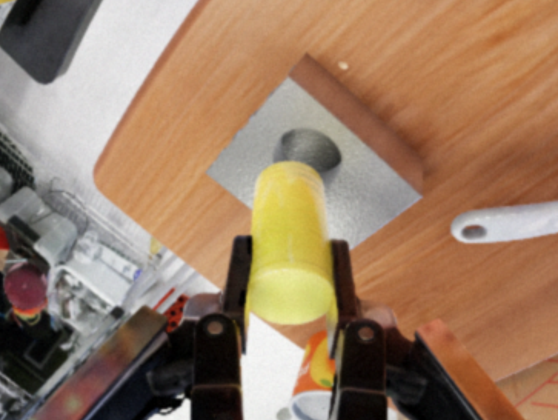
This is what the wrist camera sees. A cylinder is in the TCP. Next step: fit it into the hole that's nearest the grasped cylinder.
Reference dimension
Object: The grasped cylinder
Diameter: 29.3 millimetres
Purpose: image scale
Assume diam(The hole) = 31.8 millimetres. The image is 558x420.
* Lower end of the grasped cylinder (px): (289, 189)
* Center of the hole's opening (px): (306, 160)
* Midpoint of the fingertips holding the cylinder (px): (291, 254)
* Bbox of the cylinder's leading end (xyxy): [254, 160, 323, 215]
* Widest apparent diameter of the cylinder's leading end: 69 px
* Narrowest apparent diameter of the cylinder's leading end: 55 px
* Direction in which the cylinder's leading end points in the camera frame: [0.00, -0.62, 0.78]
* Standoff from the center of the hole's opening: 16.8 mm
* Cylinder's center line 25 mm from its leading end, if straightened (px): (273, 224)
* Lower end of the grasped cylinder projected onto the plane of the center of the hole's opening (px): (298, 169)

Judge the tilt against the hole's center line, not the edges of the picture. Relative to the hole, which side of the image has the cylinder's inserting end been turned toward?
Left

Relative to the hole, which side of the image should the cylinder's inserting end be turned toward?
Right

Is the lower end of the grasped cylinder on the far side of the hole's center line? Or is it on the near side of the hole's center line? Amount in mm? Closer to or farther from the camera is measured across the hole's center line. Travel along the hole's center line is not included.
6.5 mm to the far side

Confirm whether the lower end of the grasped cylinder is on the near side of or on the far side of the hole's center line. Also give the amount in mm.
6.5 mm to the far side
